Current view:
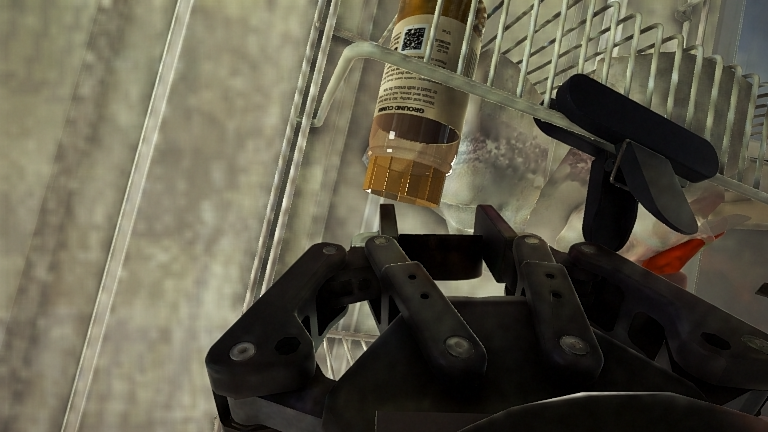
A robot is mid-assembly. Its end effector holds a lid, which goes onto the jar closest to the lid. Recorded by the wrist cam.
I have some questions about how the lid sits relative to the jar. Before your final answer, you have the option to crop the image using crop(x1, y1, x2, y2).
crop(280, 80, 560, 360)
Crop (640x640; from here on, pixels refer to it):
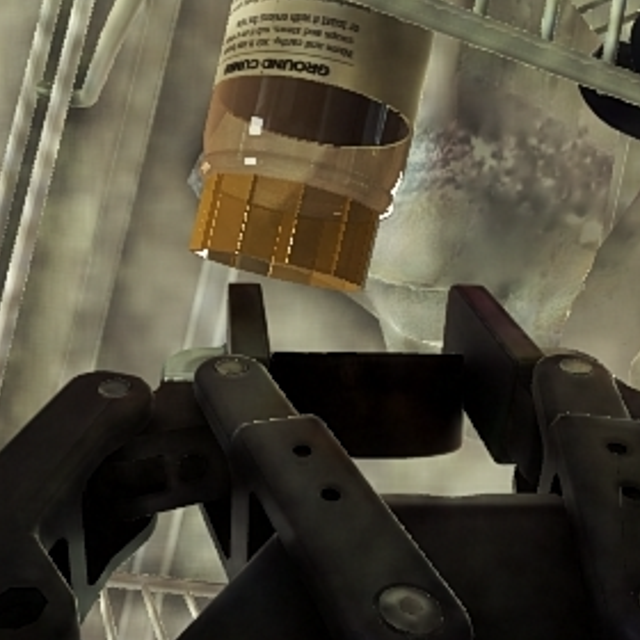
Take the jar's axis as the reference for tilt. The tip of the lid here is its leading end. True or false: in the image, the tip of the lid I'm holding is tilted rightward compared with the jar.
False
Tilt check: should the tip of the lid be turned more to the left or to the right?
right
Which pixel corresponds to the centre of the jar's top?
(276, 271)
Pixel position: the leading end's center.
(356, 352)
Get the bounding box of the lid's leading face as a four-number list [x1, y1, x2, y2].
[253, 351, 463, 354]
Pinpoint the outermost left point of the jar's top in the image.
(190, 252)
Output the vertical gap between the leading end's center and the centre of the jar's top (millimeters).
13.3 mm
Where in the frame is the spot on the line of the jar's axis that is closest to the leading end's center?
(263, 331)
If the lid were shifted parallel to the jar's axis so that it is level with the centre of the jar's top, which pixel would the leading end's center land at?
(369, 292)
